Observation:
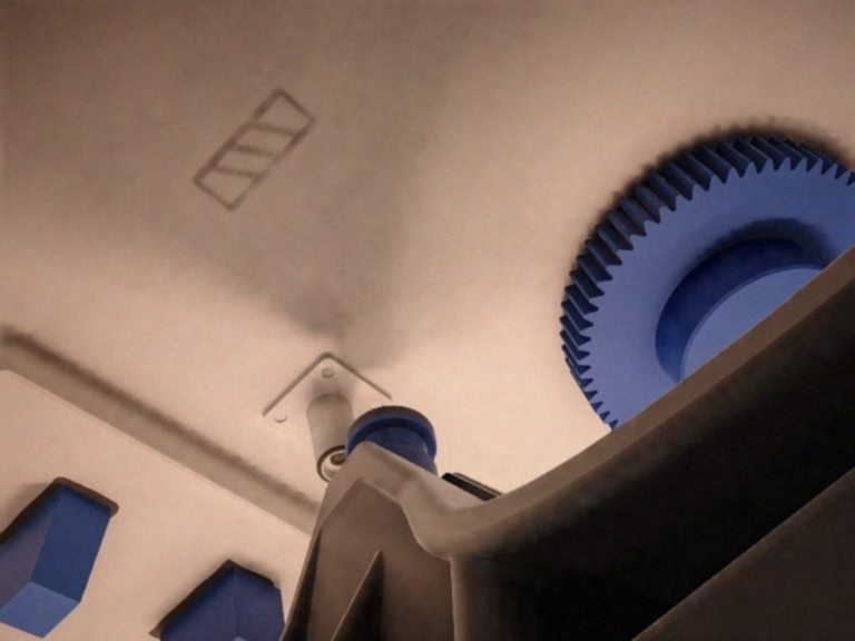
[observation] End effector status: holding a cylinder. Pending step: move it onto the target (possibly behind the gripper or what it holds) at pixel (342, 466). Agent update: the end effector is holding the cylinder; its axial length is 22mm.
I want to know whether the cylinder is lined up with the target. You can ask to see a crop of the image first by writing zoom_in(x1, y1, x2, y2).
zoom_in(280, 310, 510, 540)
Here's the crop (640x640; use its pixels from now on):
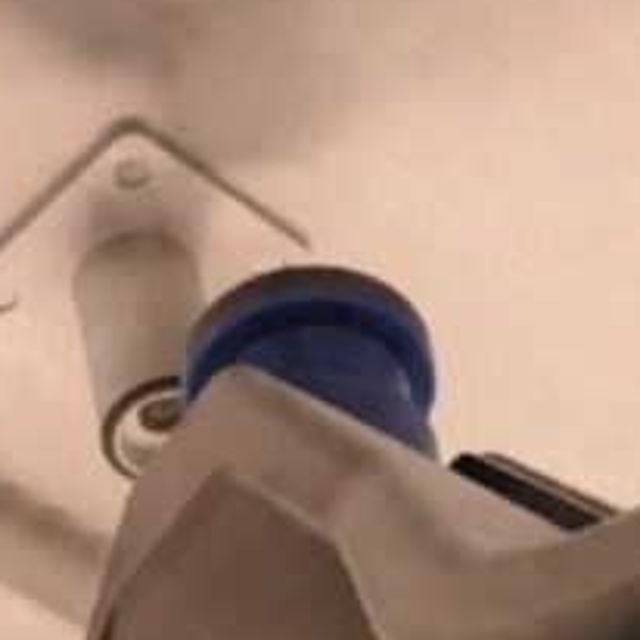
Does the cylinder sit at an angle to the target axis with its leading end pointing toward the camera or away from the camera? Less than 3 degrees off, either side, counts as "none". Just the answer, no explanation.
none
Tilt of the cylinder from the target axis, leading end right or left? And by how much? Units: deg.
Right, 7 degrees
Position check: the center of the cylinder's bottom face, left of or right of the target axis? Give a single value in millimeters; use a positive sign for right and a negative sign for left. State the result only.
8.8
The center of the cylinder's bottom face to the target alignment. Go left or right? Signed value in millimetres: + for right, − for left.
-8.8
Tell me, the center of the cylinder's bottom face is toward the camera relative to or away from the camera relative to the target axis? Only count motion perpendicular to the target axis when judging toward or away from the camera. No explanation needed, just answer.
Toward
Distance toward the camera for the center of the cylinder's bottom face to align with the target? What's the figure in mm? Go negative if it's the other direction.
-5.3
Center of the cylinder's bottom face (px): [306, 360]
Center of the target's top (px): [171, 436]
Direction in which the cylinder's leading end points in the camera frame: [-0.11, -0.53, 0.84]
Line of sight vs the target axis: 42 degrees
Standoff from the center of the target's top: 2.8 mm
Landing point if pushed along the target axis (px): [297, 330]
